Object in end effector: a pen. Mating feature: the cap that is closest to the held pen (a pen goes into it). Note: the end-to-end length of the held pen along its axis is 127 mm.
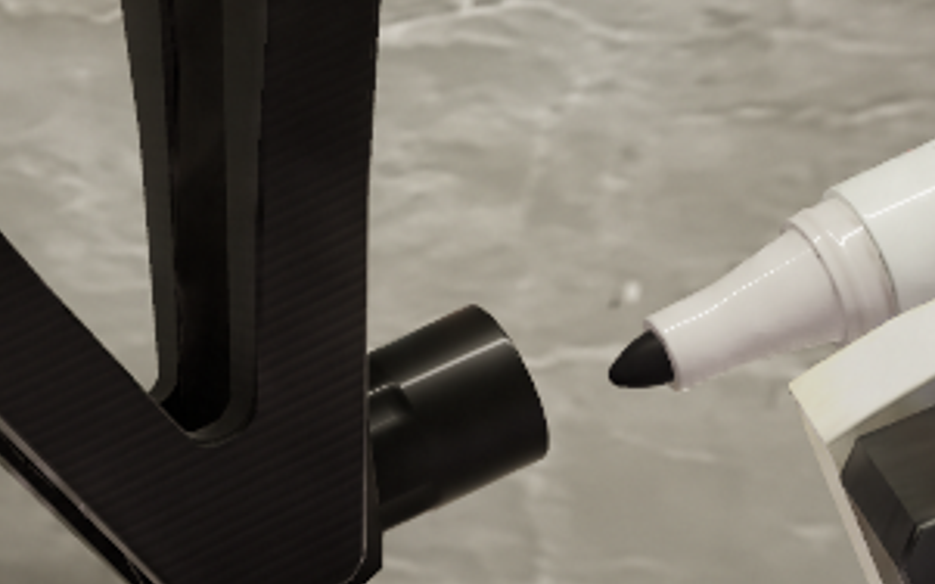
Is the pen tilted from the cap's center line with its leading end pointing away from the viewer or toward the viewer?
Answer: Away

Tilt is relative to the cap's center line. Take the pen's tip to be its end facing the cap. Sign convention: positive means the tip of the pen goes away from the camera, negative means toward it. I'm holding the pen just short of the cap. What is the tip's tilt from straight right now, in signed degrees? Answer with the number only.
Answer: 4
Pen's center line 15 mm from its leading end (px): [768, 306]
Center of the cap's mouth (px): [506, 381]
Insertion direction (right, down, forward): [-0.88, 0.41, -0.23]

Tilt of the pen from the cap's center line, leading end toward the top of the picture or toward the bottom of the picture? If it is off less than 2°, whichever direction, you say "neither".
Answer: neither
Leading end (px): [609, 379]

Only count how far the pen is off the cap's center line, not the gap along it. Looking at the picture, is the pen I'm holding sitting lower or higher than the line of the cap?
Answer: lower

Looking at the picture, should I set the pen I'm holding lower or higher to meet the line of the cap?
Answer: higher
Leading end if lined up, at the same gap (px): [594, 339]
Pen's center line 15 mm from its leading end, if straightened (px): [763, 305]
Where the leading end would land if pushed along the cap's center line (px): [521, 421]
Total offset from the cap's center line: 4 mm
